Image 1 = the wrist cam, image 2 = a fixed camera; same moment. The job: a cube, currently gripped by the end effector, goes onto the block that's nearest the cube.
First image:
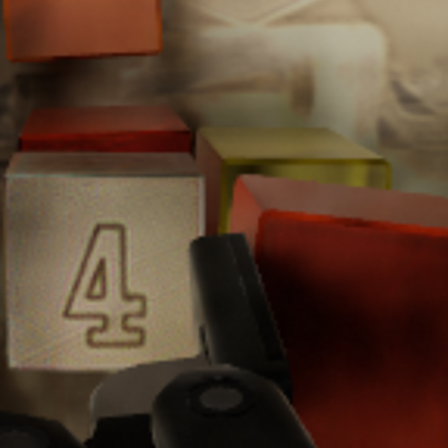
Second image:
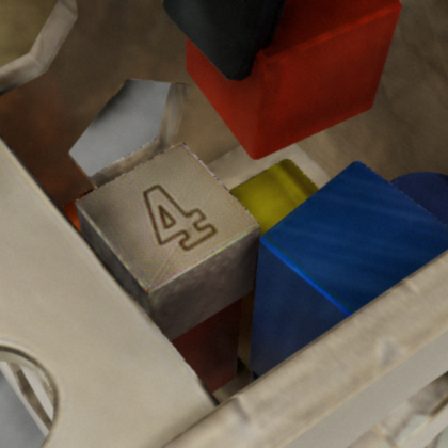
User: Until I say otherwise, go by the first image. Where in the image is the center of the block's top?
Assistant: [304, 243]
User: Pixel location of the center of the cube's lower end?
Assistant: [328, 288]
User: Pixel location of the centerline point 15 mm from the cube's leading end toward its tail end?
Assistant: [348, 318]
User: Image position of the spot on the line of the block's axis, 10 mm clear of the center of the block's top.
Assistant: [314, 254]
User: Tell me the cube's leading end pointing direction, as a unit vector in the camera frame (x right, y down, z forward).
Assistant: [-0.01, -0.16, 0.99]
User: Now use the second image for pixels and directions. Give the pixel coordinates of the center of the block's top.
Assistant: [278, 213]
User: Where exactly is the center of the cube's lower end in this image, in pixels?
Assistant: [277, 89]
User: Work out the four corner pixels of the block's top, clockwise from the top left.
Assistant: [201, 203], [288, 153], [358, 224], [268, 280]
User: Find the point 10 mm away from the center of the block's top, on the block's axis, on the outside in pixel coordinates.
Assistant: [281, 189]
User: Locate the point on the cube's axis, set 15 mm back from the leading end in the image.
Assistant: [285, 34]
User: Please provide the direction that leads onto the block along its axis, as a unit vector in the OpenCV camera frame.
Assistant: [0.05, 0.50, 0.87]
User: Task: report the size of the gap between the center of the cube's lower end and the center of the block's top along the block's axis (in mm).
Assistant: 44.5
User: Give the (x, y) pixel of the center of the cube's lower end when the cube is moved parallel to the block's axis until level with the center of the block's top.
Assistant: [263, 216]
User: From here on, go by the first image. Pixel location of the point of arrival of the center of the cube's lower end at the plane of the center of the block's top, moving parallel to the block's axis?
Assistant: [283, 234]
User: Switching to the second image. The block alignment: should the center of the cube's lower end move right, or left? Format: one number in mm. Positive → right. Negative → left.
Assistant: 3.6
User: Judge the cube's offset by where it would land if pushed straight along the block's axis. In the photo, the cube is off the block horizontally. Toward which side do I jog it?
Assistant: The right side
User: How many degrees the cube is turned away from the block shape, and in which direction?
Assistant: 6° clockwise
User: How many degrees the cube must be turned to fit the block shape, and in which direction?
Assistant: 6° counterclockwise
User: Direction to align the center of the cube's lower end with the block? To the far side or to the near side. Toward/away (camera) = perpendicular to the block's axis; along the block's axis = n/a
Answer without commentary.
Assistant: Far side
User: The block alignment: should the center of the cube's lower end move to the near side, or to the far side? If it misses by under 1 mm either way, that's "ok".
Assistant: Far side
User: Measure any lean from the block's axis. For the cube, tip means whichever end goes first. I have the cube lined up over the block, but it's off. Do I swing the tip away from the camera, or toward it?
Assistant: Toward the camera.
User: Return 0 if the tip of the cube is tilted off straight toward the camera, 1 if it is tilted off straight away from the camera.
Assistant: 1
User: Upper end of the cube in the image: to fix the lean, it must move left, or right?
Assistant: left
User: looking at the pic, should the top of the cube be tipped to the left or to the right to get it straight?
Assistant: left
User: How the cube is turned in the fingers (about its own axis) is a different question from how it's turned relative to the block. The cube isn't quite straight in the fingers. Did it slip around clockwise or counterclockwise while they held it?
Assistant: It slipped around clockwise, 10 degrees.
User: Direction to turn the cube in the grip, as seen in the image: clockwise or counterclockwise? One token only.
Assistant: counterclockwise
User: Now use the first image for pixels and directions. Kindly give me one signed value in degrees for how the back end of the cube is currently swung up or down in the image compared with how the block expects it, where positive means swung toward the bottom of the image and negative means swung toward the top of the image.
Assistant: +2°
